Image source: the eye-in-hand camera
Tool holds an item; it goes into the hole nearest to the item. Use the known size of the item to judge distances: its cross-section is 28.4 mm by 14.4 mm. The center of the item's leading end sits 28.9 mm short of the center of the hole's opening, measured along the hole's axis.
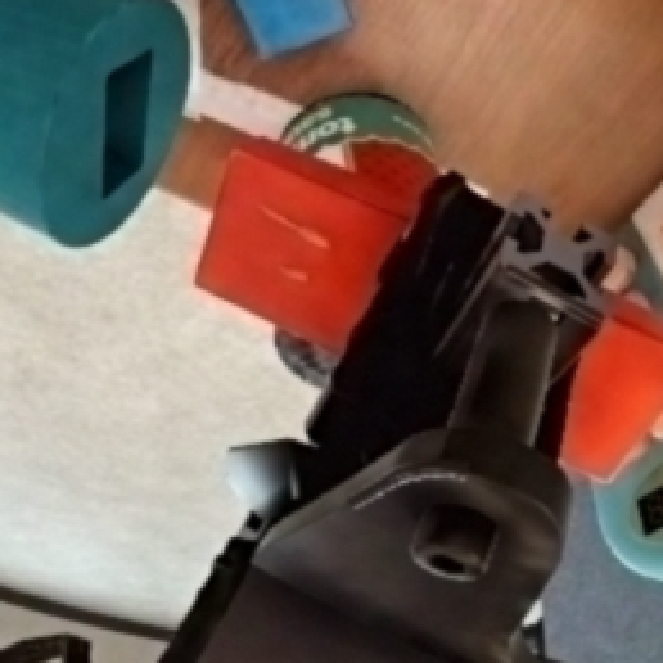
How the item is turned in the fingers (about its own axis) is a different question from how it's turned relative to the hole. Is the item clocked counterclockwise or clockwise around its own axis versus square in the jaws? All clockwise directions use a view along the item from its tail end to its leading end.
clockwise
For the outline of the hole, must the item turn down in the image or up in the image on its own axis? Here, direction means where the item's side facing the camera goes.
down
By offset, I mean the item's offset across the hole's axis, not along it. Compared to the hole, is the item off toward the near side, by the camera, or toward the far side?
Toward the near side, 6.3 mm.
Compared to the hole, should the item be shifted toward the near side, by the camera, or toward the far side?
Toward the far side, 6.3 mm.
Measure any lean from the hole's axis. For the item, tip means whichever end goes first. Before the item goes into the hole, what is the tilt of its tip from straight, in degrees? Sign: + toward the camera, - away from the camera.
-2.1°
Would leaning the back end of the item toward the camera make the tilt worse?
Yes
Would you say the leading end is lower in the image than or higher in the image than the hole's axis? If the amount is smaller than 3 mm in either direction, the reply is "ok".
lower
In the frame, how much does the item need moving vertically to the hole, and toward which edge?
8.0 mm, toward the top edge
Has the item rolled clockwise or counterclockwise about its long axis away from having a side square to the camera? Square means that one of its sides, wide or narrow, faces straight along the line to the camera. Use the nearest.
counterclockwise
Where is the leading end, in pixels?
(226, 209)
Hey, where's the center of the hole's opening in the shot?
(126, 125)
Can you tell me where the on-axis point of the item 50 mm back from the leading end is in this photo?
(474, 321)
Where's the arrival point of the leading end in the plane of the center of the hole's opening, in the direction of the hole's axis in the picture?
(99, 155)
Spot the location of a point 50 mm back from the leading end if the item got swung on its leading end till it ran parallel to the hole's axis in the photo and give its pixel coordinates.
(472, 320)
